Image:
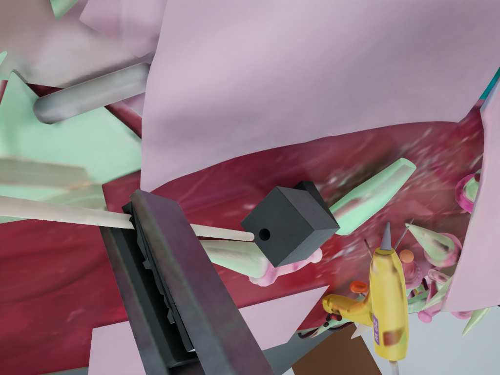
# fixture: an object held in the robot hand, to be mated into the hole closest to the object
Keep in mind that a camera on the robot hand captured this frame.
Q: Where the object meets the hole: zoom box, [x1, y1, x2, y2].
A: [190, 180, 290, 280]
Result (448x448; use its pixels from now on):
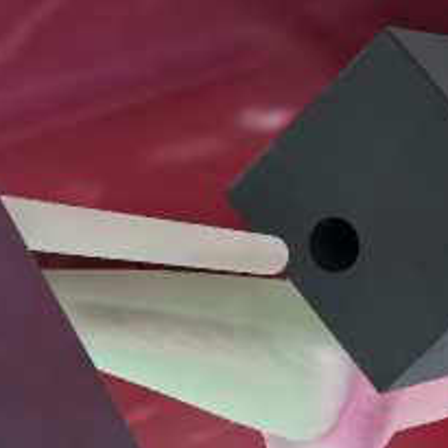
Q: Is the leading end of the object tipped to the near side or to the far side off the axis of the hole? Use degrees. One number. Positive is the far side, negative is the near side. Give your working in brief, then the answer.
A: If it were straight, the object would be seen about 27° from end-on
It's seen about 24° from end-on
Its rear end leans 27 - 24 = 3° to the near side, so its leading end points to the far side
Answer: 3
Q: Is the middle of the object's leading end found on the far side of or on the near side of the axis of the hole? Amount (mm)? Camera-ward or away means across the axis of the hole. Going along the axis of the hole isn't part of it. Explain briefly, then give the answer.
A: Leading end at (272,255), hole at (333,244)
Gap along the axis ≈ 20.2 mm
Pushed straight in, it lands at (348,248)
Its miss has a component of 14.3 px to the near side
Scale that way ≈ 7.59 px/mm
Offset = 14.3 / 7.59 = 1.9 mm
Answer: 1.9 mm to the near side
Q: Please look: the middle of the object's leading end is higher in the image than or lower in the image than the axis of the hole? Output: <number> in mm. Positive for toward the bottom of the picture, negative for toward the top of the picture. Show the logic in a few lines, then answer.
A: Leading end at (272,255), hole at (333,244)
Gap along the axis ≈ 20.2 mm
Pushed straight in, it lands at (348,248)
Its miss has a component of 4.7 px toward the bottom of the picture
Scale that way ≈ 8.46 px/mm
Offset = 4.7 / 8.46 = 0.6 mm
Answer: 0.6
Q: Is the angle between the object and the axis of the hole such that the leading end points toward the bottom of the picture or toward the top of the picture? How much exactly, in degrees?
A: 5 degrees down
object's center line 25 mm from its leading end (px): (169,242)
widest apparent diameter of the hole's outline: 56 px
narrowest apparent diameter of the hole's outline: 50 px
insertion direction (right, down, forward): [0.45, 0.06, 0.89]
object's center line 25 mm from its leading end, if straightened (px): (157,266)
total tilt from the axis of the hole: 6 degrees
